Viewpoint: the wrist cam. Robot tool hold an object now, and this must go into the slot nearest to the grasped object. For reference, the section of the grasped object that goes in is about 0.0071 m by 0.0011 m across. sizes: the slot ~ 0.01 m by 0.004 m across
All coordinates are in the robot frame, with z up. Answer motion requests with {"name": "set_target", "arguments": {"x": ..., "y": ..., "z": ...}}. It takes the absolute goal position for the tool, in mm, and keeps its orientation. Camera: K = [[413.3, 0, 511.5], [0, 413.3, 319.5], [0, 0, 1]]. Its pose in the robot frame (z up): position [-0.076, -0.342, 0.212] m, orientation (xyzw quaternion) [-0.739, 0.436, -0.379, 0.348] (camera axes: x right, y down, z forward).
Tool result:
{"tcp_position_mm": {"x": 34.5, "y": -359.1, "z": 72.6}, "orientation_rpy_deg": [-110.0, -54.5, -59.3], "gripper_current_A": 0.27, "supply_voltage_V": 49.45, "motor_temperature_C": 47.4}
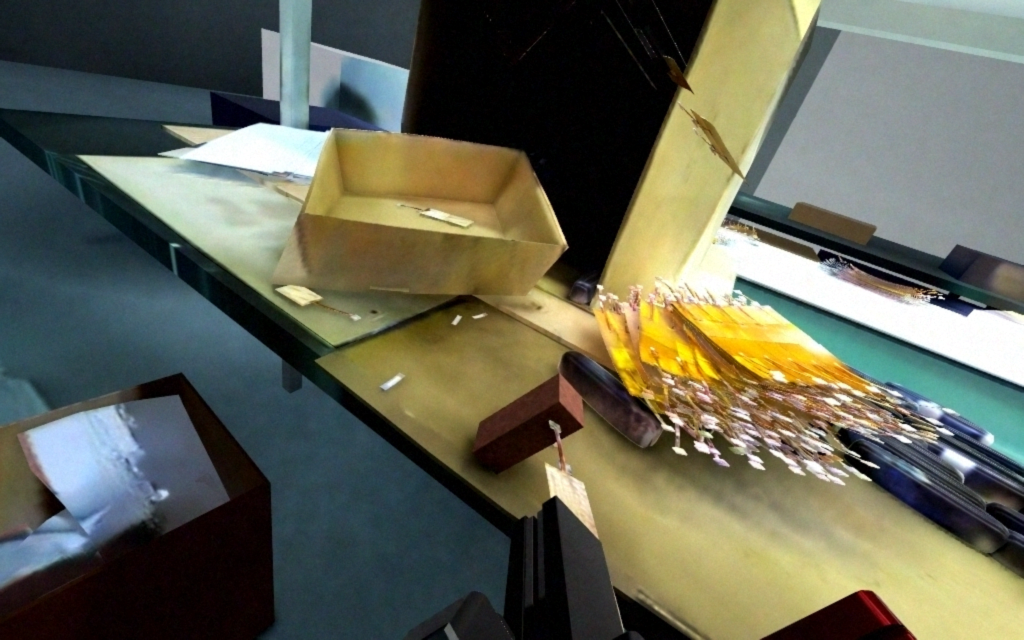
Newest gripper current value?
0.27 A
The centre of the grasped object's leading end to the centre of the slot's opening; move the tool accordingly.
{"name": "set_target", "arguments": {"x": 35.7, "y": -359.2, "z": 69.7}}
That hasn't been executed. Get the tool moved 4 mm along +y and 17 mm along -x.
{"name": "set_target", "arguments": {"x": 17.5, "y": -355.1, "z": 72.6}}
